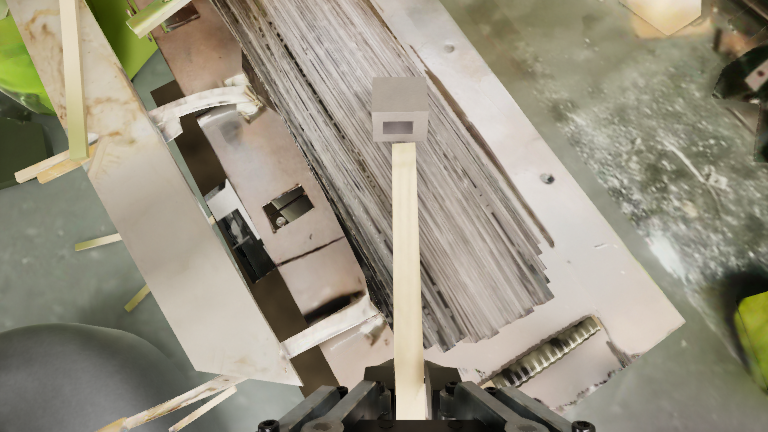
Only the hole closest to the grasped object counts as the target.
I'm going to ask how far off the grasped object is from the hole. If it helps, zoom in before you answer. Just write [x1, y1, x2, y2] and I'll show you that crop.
[350, 100, 480, 230]
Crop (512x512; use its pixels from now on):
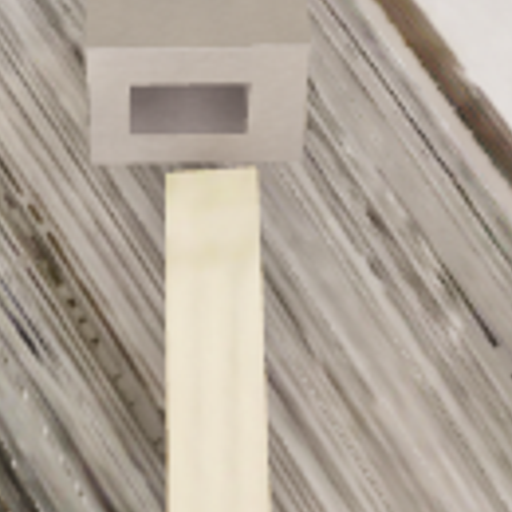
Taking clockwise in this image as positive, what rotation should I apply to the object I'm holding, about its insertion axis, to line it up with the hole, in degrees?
+7°
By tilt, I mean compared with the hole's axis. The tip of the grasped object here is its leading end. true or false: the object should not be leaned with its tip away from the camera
false
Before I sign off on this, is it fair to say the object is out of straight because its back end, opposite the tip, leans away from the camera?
Yes
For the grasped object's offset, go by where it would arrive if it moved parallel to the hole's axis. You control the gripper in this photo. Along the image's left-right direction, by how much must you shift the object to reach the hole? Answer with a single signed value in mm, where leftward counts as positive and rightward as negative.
+3.3 mm
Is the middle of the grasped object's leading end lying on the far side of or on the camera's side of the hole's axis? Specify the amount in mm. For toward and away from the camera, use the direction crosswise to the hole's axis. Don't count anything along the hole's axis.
Far side, 12.2 mm
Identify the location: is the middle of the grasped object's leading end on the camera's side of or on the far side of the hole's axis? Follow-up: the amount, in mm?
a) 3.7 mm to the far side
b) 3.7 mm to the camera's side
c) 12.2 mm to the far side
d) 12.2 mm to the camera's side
c
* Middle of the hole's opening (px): [188, 109]
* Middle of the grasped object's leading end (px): [211, 180]
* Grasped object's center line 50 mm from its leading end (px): [216, 466]
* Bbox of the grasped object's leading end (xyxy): [163, 165, 259, 194]
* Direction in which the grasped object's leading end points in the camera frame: [0.00, -0.90, 0.43]
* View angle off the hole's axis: 41°
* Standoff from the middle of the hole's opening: 2.9 mm
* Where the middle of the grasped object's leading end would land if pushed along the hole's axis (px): [211, 167]
